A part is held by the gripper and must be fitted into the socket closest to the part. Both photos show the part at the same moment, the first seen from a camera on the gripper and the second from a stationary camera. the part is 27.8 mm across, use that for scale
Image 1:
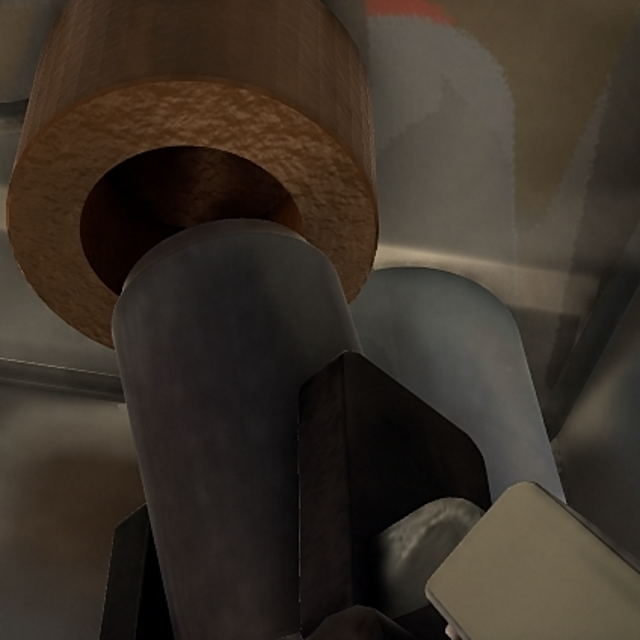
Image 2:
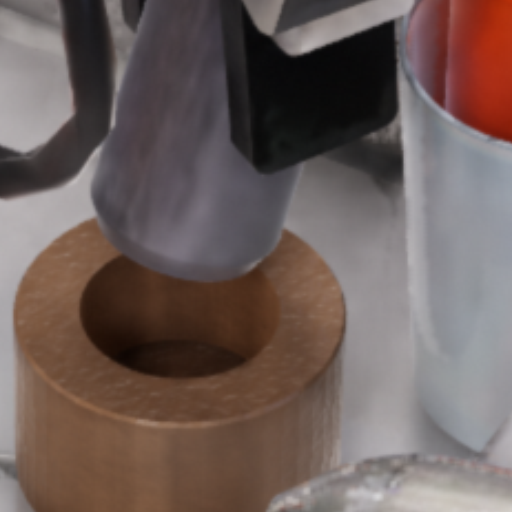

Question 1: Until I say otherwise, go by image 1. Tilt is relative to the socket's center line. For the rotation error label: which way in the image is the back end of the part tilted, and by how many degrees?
Right, 15°

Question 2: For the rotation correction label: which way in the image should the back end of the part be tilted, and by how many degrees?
Left, 15°

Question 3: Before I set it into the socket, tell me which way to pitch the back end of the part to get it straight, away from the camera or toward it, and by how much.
Toward the camera by 9°

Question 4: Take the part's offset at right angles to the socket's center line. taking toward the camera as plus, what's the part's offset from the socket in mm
+2.1 mm

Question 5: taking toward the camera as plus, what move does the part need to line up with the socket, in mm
-2.1 mm

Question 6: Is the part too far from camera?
No

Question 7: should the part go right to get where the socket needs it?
no
